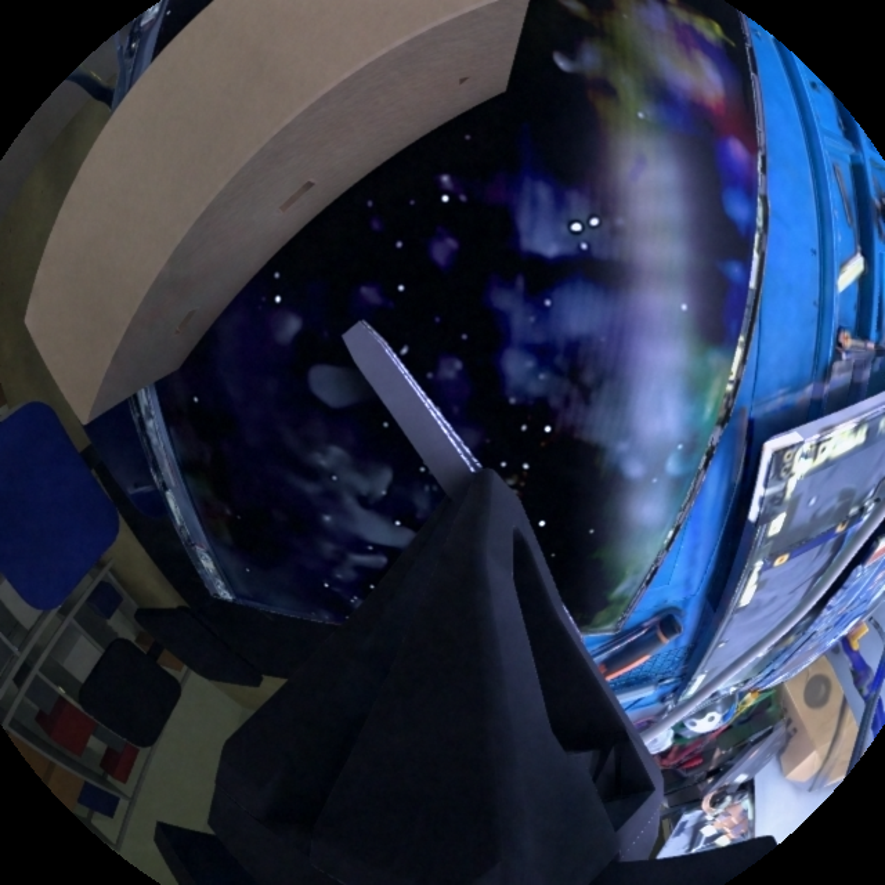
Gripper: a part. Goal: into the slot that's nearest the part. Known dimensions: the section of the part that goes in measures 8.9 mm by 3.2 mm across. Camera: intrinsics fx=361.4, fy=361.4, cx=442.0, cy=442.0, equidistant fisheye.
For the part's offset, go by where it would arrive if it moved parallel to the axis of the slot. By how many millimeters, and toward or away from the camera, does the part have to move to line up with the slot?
4.2 mm toward the camera.

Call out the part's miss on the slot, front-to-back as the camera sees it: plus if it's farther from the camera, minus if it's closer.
+4.2 mm

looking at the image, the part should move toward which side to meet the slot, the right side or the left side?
the right side

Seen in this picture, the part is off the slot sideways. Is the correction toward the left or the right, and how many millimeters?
Toward the right, 7.0 mm

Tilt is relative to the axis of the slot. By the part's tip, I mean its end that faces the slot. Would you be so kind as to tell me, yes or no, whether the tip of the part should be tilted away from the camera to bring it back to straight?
No

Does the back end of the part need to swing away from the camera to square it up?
Yes

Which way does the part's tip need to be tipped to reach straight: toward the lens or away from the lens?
Toward the lens, by 5°.
